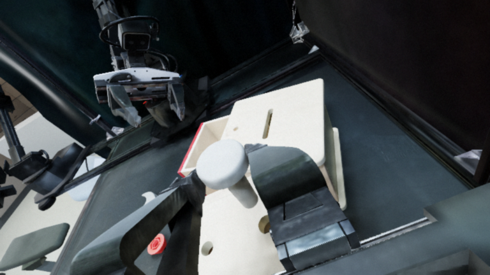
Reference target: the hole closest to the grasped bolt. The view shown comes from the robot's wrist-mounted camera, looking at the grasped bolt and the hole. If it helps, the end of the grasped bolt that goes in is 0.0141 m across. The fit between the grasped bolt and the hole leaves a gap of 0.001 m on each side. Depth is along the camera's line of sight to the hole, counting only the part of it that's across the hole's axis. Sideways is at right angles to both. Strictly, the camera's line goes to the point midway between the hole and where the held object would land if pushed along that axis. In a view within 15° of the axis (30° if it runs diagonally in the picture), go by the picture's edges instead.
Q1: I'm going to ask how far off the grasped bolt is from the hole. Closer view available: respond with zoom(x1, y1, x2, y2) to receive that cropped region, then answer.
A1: zoom(190, 160, 290, 260)
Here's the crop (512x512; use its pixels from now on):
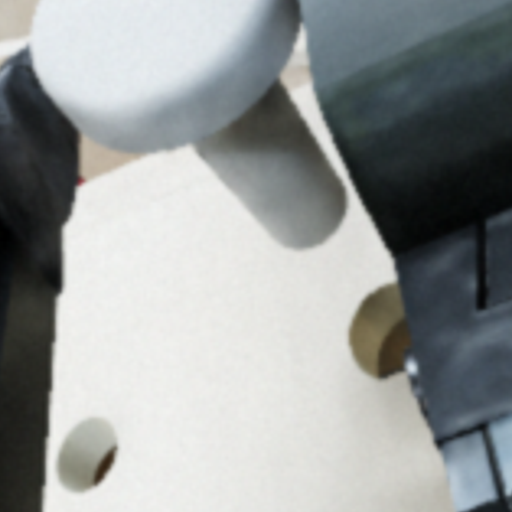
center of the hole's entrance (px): (395,329)
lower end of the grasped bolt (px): (306,209)
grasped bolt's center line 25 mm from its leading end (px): (243,123)
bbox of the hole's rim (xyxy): [349, 281, 442, 380]
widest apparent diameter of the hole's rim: 103 px
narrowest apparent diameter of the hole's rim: 88 px
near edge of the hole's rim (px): (426,364)
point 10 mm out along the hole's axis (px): (370,302)
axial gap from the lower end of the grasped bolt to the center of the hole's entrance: 2.69 cm
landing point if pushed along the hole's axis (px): (376,286)
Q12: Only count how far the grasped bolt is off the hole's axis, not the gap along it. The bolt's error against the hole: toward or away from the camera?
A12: Away
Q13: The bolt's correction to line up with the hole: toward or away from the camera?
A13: Toward
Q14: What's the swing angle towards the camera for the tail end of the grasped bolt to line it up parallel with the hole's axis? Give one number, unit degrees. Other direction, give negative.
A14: -4
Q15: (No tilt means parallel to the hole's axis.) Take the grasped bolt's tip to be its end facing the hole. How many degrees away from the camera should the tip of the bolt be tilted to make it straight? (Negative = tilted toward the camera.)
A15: -4°
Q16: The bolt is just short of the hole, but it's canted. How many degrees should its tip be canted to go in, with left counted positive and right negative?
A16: -3°
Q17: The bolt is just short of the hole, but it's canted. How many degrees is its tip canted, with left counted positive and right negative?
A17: +3°
